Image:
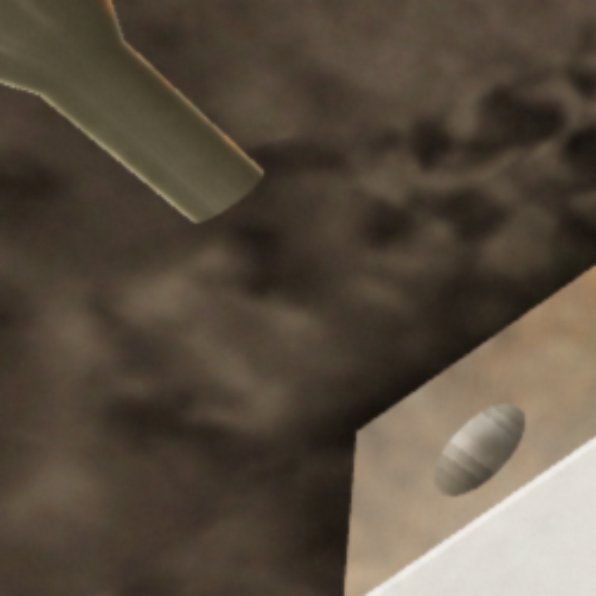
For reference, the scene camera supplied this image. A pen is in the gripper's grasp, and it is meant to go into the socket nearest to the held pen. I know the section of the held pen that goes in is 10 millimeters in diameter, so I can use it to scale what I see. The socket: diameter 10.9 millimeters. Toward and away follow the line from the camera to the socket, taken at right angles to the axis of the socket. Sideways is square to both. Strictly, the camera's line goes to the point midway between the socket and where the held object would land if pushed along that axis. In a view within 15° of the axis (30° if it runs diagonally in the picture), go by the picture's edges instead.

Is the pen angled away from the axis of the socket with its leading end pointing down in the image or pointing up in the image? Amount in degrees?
3° down
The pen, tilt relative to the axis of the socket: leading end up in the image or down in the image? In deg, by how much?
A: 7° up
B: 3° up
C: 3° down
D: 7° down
C
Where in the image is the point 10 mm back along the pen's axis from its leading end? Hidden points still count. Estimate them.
[82, 67]
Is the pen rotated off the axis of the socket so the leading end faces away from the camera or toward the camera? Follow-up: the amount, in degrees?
2° away
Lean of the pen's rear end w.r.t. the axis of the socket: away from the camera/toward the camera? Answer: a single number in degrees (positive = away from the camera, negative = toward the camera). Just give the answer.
-2
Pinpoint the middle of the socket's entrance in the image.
[479, 448]
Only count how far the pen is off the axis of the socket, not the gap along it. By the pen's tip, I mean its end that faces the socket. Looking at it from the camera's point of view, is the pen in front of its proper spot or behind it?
behind
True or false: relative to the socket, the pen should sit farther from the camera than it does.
False
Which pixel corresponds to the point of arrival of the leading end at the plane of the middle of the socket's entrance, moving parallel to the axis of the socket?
[497, 413]
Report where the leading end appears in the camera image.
[228, 196]
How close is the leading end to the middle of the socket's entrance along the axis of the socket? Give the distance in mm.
27 mm
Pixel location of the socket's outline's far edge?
[458, 430]
